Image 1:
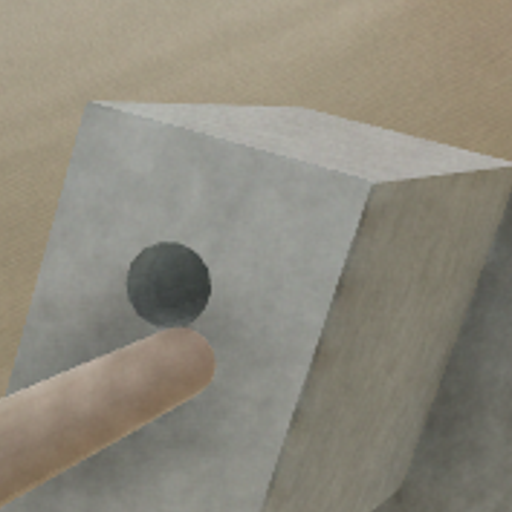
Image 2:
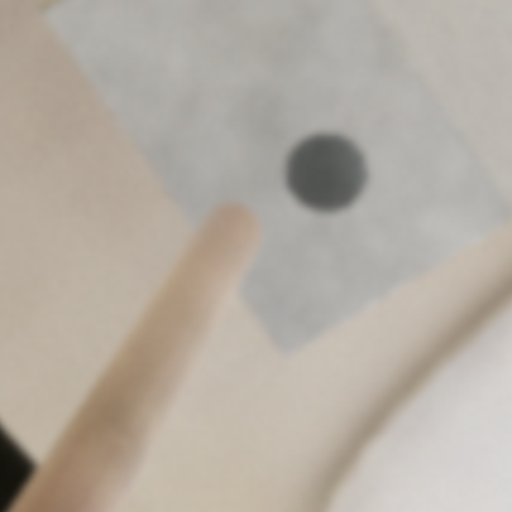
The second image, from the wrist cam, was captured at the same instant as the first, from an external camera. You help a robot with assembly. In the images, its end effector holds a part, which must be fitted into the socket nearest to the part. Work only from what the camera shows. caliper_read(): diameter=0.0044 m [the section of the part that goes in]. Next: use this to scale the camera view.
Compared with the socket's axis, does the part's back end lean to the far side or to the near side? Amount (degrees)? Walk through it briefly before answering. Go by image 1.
Leading end at (186, 358)
10 mm back along its center line: (107, 398)
If it were straight, that would be at (113, 384)
The difference has a component of 10.2 px to the far side
At about 18.4 px/mm, that's 10.2 / 18.4 = 0.6 mm
Its back end leans asin(0.6 / 10) = 3° that way, so its leading end points to the near side
So: far side, 3 degrees
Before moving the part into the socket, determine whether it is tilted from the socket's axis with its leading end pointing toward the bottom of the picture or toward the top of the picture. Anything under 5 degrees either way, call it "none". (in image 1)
none
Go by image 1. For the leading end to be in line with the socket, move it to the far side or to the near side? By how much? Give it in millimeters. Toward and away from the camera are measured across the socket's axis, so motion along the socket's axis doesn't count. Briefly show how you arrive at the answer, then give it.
Image 1: leading end at (186, 358), socket at (167, 285)
Image 2: leading end at (233, 229), socket at (326, 172)
Let g be the gap along the axis, d the offset away from image 1's camera, and s the offset downward in image 1
s ≈ 4.5 mm
In image 1 it looks 0.0 mm out along the axis: 0.37 g + 0.93 d - 0.06 s = 0.0
In image 2 it looks 5.1 mm out along the axis: 0.3 g - 0.95 d - 0.09 s = 5.1
Solving: g = 8.5 mm, d = -3.1 mm
So: far side, 3.1 mm
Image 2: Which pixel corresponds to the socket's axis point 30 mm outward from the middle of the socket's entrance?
(283, 319)
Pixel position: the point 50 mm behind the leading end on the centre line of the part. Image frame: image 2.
(106, 444)
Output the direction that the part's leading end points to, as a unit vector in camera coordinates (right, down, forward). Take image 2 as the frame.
[0.28, -0.30, 0.91]
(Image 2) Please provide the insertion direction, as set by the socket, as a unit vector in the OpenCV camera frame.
[0.24, -0.36, 0.90]
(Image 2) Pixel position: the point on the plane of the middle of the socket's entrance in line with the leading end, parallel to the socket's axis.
(246, 191)
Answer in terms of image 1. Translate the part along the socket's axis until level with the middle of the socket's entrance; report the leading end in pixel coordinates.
(237, 340)
